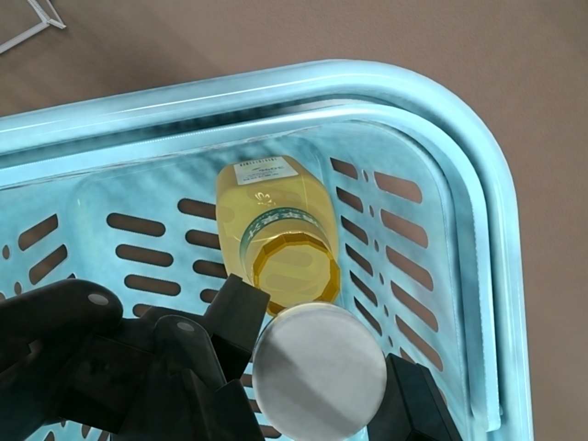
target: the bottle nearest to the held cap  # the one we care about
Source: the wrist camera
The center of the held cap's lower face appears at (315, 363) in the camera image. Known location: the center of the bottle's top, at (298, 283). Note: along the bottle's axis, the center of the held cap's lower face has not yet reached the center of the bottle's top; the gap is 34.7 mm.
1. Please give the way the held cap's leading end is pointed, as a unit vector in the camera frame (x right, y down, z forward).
[-0.04, 0.04, 1.00]

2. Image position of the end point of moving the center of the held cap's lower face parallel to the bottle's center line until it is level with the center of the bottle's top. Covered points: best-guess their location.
(298, 317)

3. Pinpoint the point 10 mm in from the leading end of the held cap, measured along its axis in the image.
(317, 371)

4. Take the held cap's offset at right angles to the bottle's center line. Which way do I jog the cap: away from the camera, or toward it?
toward

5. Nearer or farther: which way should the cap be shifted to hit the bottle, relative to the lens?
Nearer

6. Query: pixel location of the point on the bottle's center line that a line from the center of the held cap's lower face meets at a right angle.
(315, 322)

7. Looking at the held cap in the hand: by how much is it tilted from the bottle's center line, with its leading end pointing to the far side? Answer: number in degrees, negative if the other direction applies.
17

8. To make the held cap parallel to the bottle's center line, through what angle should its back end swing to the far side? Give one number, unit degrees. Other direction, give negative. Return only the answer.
17

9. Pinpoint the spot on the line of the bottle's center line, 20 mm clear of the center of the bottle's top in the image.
(307, 303)

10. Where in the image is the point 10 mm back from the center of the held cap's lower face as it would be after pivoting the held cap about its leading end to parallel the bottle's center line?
(321, 380)
